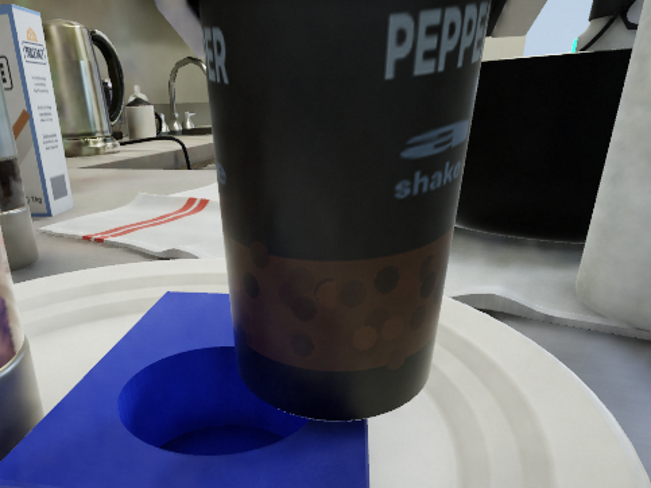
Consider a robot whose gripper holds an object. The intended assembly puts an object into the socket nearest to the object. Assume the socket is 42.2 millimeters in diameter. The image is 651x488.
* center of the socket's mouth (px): x=218, y=391
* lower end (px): x=330, y=357
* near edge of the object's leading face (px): x=342, y=425
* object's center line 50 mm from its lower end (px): x=336, y=103
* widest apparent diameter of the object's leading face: 194 px
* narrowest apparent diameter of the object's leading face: 116 px
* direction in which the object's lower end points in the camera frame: [0.09, 0.83, 0.54]
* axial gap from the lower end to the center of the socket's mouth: 5.4 mm
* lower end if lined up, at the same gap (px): x=217, y=368
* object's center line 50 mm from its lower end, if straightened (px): x=339, y=98
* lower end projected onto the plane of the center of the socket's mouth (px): x=329, y=379
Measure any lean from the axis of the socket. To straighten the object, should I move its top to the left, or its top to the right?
Top to the right
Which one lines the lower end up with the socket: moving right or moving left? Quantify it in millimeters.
left, 23.6 mm
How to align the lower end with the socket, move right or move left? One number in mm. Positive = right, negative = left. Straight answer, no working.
-23.6
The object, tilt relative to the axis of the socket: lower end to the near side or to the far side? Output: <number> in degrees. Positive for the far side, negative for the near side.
9
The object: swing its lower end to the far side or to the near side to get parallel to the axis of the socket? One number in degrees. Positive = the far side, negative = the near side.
-9
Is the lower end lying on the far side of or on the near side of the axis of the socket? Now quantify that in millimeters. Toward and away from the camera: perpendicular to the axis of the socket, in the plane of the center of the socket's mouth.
far side, 4.5 mm
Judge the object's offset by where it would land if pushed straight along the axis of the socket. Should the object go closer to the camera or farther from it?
Closer
